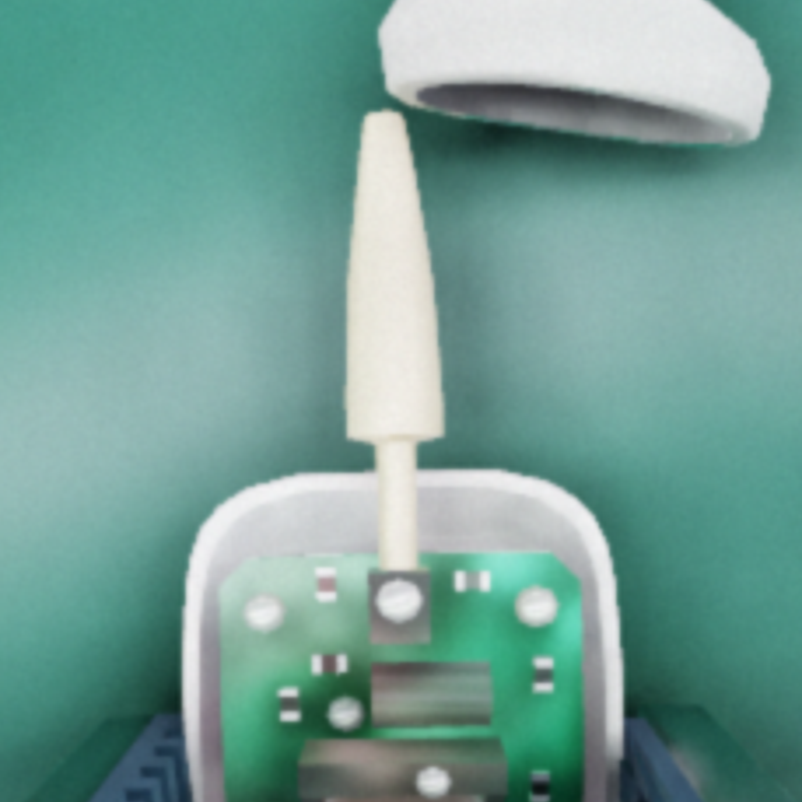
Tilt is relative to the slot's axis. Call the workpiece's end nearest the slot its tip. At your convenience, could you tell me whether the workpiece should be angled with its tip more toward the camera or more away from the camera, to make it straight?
Toward

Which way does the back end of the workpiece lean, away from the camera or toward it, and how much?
Toward the camera, 5.4 degrees.

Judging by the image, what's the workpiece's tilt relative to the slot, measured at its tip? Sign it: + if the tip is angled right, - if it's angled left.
-5.3°

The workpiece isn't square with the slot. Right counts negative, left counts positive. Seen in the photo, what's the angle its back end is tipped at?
-5.3°

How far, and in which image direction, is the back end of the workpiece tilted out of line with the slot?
5.3° to the right

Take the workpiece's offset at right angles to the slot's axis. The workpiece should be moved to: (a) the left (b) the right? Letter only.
b

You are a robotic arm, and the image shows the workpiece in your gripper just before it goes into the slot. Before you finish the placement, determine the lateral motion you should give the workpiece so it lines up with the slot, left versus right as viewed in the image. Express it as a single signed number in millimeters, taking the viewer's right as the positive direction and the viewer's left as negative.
+13.3 mm

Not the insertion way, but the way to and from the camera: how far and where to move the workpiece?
2.5 mm closer to the camera
